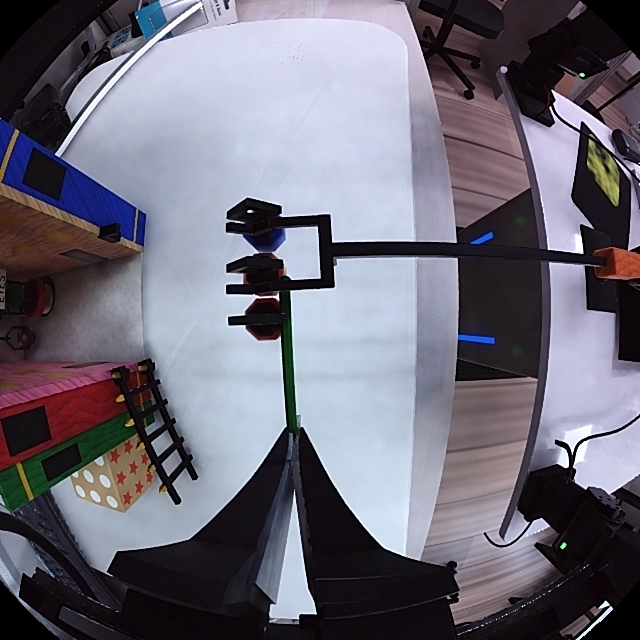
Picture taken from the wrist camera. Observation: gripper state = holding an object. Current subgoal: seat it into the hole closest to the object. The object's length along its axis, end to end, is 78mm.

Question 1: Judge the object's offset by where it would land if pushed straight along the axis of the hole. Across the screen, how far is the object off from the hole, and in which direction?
10.0 mm to the right

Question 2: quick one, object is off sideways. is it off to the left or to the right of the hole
to the right

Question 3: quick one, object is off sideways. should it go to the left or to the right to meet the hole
to the left

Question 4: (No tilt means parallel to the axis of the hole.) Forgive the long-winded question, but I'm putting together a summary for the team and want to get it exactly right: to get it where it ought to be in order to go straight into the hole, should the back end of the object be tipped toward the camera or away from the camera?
Toward

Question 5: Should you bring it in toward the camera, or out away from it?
In toward the camera
